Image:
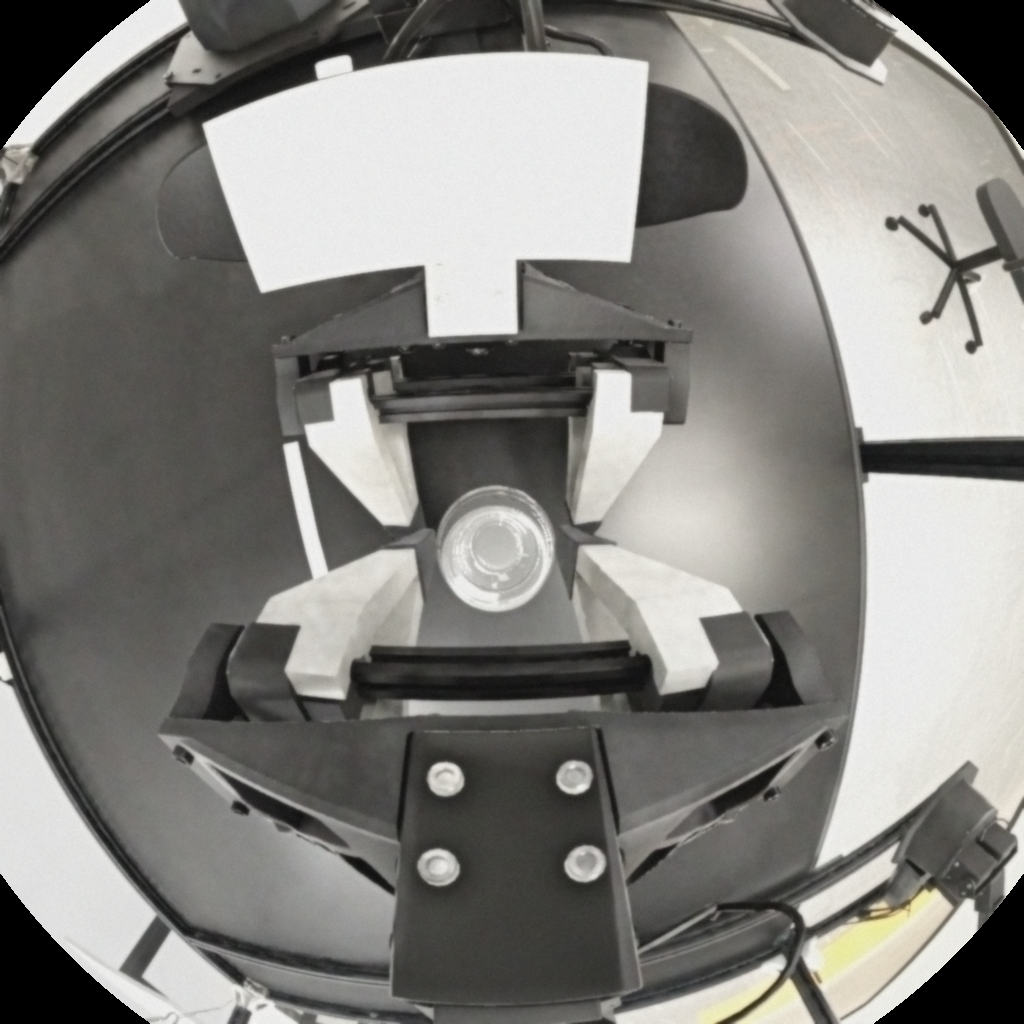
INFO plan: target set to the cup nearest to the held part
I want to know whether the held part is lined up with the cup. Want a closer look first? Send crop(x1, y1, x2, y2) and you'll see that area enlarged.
crop(410, 420, 640, 650)
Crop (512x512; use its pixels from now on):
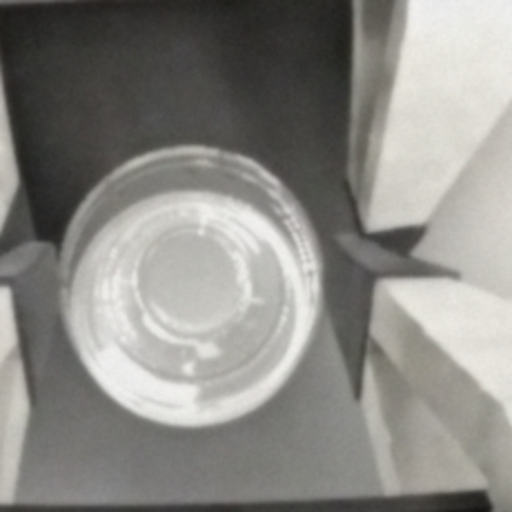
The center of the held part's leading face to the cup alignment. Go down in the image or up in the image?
Down
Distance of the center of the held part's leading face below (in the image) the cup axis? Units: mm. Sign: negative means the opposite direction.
-5.9
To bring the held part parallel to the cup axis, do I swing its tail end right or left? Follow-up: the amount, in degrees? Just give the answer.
1° left
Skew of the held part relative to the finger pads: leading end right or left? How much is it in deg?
0°
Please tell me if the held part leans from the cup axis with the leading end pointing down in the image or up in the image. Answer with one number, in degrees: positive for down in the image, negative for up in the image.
+3
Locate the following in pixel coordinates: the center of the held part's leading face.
(191, 284)
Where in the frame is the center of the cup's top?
(190, 312)
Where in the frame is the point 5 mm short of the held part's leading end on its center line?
(191, 288)
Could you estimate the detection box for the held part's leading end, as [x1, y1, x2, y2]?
[58, 148, 323, 415]
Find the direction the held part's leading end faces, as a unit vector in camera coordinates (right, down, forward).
[-0.04, -0.05, 1.00]
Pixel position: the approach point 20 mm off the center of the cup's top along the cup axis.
(188, 338)
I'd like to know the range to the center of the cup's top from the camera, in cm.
17.5 cm
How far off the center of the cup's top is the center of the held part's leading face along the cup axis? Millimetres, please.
Unclear when looking along the axis: probably 0 to 9 mm. A side view would help.
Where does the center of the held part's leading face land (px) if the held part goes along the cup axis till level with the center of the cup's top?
(191, 280)
